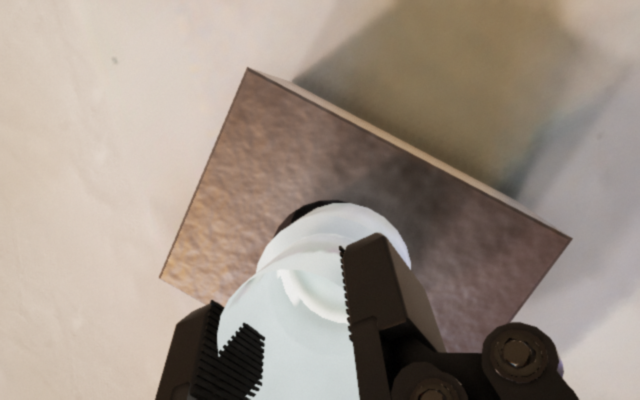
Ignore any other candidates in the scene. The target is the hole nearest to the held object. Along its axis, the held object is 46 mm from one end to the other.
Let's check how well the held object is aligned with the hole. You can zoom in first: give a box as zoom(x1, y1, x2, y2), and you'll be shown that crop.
zoom(200, 110, 490, 400)
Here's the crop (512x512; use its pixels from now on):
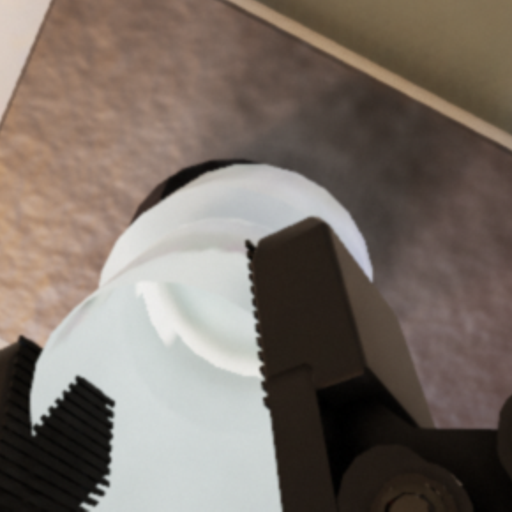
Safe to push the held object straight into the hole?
No. Tilt the held object's rear end 5° right, pivoting on its leading end. Shift the held object 0.38 cm left and 0.28 cm away from the camera. Then guide it straight in.
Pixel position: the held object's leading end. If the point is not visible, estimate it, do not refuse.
[254, 278]
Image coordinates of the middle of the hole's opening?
[231, 274]
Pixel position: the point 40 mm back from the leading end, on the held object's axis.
[182, 406]
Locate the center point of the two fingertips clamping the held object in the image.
[171, 314]
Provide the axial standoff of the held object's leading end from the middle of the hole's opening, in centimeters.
0.48 cm
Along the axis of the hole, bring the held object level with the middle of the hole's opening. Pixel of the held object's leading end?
[257, 267]
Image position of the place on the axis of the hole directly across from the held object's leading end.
[227, 285]
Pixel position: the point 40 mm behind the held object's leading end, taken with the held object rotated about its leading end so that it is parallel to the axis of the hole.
[212, 423]
